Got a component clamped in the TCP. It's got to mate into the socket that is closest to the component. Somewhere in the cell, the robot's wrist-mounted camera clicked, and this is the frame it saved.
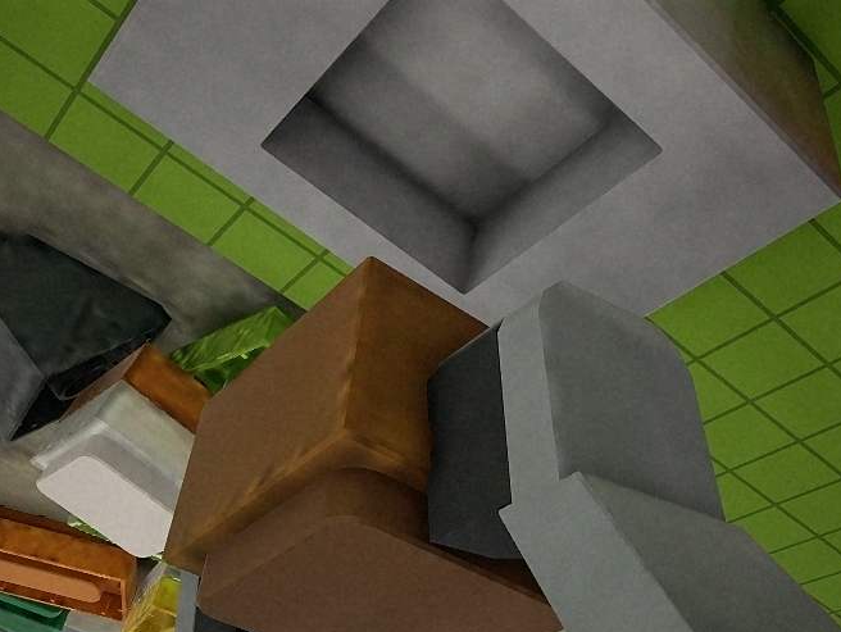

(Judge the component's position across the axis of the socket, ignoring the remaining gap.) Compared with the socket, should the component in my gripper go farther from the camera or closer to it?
It should go closer to the camera.
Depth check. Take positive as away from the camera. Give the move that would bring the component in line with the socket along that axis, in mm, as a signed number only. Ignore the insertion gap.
-12
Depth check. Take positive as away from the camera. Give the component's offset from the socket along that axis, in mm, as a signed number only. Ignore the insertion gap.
+12
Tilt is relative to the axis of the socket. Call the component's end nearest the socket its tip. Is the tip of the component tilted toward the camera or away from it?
toward
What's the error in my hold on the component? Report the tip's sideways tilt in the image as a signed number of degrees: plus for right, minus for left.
-4°
